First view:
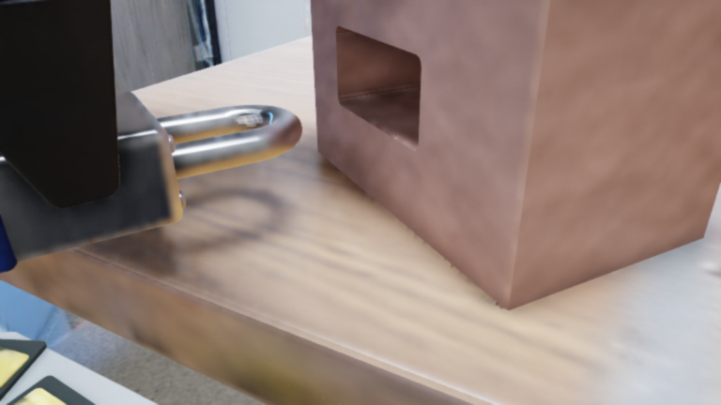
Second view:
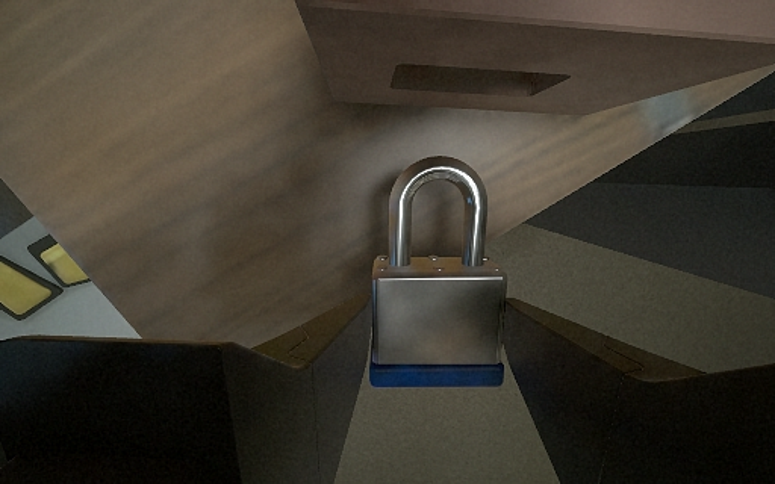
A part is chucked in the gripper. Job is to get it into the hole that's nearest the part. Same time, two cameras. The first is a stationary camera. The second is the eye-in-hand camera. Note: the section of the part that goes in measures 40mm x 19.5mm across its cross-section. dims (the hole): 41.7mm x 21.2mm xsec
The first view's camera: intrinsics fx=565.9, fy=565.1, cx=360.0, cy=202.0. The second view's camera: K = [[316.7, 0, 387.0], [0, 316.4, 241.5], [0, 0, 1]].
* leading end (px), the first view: (297, 121)
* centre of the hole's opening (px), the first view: (373, 83)
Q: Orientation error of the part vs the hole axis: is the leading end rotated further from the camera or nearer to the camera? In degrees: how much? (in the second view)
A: 1° nearer
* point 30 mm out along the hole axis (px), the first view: (252, 101)
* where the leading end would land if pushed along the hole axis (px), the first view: (363, 110)
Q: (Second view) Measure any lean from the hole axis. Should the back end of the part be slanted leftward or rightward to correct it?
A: It should be slanted leftward.
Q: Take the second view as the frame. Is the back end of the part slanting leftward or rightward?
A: It slants rightward.
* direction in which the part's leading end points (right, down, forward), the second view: [0.00, -0.98, -0.21]
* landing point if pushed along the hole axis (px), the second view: (444, 89)
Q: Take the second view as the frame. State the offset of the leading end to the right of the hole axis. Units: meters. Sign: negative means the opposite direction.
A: -0.007
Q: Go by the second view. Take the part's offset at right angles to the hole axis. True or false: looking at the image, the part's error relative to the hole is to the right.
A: False
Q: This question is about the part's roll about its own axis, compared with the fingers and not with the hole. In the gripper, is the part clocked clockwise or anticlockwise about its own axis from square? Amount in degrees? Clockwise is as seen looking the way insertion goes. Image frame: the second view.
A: 4° clockwise
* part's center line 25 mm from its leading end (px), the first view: (194, 141)
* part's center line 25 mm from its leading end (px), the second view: (436, 238)
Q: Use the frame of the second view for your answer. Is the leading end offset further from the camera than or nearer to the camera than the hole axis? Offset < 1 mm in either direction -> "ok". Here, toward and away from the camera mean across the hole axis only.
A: further
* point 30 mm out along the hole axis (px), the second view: (462, 199)
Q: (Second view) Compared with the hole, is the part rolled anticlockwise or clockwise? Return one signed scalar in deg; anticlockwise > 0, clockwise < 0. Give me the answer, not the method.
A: 4
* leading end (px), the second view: (440, 155)
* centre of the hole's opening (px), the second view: (472, 82)
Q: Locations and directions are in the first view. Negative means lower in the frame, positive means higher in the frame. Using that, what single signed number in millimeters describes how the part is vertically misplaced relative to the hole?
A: -6 mm
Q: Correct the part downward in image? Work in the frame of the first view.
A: No
